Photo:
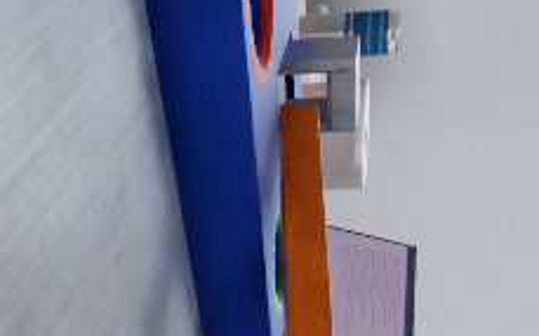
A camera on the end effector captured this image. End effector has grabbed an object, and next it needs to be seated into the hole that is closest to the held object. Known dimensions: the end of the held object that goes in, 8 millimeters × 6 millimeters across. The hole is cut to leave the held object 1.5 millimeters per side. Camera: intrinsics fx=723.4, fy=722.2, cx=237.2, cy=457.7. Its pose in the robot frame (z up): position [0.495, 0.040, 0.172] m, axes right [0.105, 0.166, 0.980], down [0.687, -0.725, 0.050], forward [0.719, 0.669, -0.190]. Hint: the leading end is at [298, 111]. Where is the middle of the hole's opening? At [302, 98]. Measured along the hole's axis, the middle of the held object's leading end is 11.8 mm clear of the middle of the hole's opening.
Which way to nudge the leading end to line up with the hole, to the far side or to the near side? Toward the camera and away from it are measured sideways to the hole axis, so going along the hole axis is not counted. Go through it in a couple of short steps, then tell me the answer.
Leading end at [298, 111], hole at [302, 98]
Gap along the axis ≈ 11.8 mm
Pushed straight in, it lands at [303, 90]
Its miss has a component of 8.1 px to the near side
Scale that way ≈ 4.65 px/mm
Offset = 8.1 / 4.65 = 1.7 mm
So: far side

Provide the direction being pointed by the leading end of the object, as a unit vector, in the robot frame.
[-0.45, 0.89, -0.11]

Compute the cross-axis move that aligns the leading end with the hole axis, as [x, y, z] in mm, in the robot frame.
[1.7, 0.0, -0.5]

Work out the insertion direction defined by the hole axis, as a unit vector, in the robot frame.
[0.00, 1.00, 0.00]

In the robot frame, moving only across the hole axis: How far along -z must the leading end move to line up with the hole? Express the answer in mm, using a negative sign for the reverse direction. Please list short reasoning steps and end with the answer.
Move right ≈ 0.1 mm, along [0.32, 0.00, 0.95]
Move to the far side ≈ 1.7 mm, along [0.95, 0.00, -0.32]
z: 0.1 × 0.95 + 1.7 × -0.32 = -0.4 mm
So: 0.4

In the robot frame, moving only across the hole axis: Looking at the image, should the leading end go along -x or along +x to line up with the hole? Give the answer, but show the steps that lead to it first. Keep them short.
Move right ≈ 0.1 mm, along [0.32, 0.00, 0.95]
Move to the far side ≈ 1.7 mm, along [0.95, 0.00, -0.32]
x: 0.1 × 0.32 + 1.7 × 0.95 = 1.6 mm
So: +x

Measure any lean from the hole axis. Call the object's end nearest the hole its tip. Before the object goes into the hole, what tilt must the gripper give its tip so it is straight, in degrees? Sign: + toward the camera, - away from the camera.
-24°

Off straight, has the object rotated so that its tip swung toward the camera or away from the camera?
Toward the camera

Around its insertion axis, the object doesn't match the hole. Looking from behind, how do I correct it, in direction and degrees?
Counter-clockwise by 8°

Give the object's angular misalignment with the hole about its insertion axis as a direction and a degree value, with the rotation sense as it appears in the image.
clockwise 8 deg

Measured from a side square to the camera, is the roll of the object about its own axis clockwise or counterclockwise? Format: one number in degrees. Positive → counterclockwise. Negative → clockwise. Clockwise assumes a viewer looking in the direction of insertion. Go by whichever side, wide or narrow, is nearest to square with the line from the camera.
-6

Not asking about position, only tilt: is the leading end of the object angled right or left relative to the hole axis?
left

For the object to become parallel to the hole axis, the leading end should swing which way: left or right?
right

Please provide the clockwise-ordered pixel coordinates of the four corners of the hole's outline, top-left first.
[275, 76], [327, 73], [327, 119], [278, 121]

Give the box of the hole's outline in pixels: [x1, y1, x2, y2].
[275, 73, 327, 121]

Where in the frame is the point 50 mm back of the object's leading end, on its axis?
[305, 322]

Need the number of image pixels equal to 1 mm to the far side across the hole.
4.6
